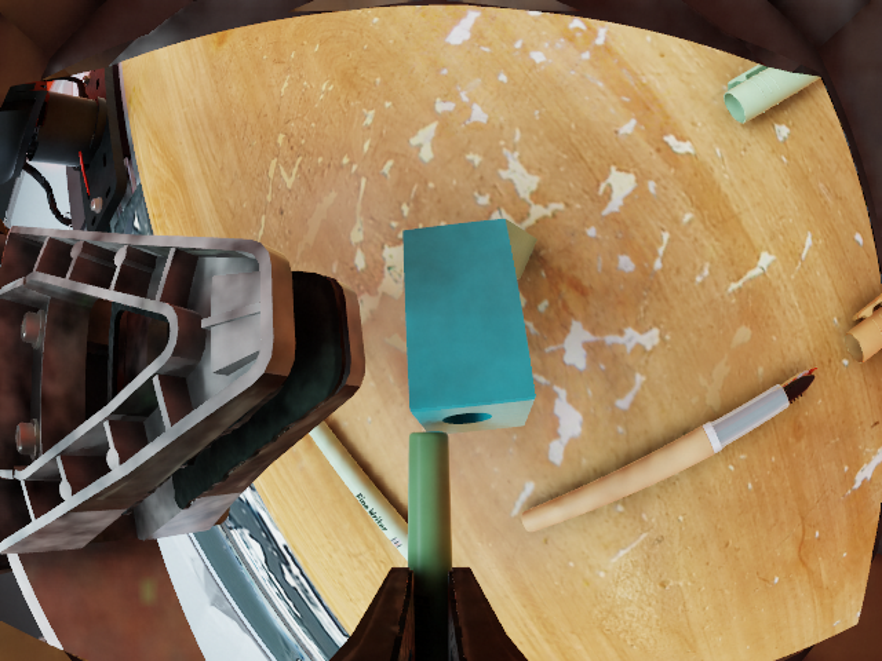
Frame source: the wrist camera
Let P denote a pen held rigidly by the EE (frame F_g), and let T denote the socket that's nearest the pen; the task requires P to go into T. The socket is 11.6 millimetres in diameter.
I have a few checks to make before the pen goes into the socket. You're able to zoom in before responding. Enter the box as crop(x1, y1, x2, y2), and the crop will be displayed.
crop(300, 390, 520, 610)
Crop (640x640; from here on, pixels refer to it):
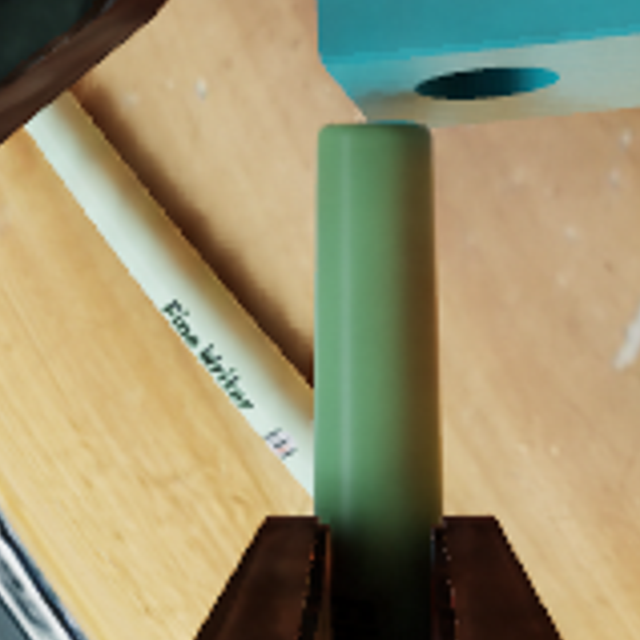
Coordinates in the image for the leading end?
(374, 122)
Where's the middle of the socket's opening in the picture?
(486, 84)
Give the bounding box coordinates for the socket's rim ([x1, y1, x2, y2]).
[414, 66, 559, 99]
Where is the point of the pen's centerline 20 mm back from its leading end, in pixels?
(376, 366)
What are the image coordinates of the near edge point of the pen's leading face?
(371, 120)
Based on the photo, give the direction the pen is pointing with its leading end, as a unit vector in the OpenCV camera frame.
[-0.01, -0.96, 0.27]
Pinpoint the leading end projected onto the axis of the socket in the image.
(489, 109)
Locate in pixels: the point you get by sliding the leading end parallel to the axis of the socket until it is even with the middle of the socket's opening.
(373, 97)
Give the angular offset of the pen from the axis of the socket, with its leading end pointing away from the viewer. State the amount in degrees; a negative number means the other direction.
-8.8
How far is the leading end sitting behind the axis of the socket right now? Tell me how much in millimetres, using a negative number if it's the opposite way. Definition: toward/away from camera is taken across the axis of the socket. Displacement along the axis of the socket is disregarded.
2
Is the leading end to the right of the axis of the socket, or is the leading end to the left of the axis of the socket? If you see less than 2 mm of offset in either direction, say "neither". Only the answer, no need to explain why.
left
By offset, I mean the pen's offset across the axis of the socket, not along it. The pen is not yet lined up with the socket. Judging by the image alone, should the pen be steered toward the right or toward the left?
Toward the right
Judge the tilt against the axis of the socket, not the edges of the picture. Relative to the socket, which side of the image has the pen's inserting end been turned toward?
Right
